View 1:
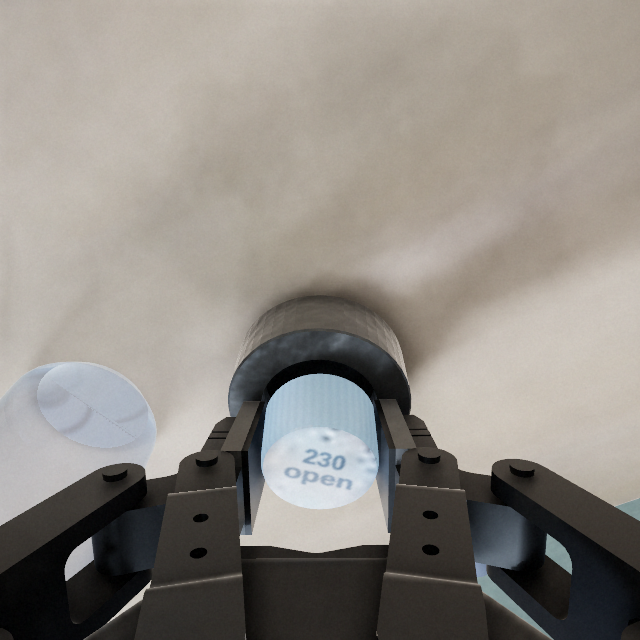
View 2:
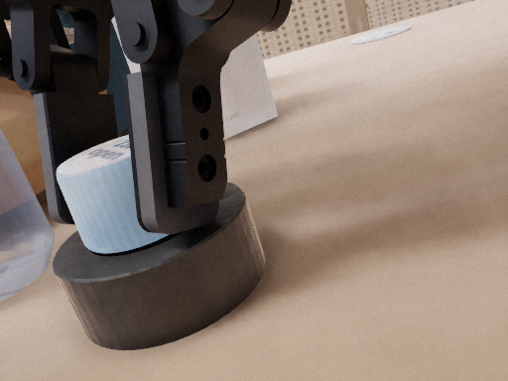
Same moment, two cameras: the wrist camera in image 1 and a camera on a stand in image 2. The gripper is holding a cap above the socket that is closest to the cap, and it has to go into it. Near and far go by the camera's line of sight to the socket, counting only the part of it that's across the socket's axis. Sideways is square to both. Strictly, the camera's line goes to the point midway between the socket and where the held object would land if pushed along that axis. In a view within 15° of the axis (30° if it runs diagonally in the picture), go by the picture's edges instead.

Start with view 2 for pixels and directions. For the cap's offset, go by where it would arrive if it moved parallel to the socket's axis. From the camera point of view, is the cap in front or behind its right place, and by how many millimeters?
In front, 1.5 mm

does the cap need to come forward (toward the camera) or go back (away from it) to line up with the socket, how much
back, 1.5 mm

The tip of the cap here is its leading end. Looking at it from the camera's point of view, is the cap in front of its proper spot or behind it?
front

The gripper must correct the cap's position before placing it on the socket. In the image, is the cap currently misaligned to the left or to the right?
To the left

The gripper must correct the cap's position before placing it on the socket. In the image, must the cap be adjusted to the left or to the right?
To the right

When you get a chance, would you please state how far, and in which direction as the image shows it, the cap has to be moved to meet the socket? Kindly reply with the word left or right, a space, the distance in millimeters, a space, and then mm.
right 1.7 mm
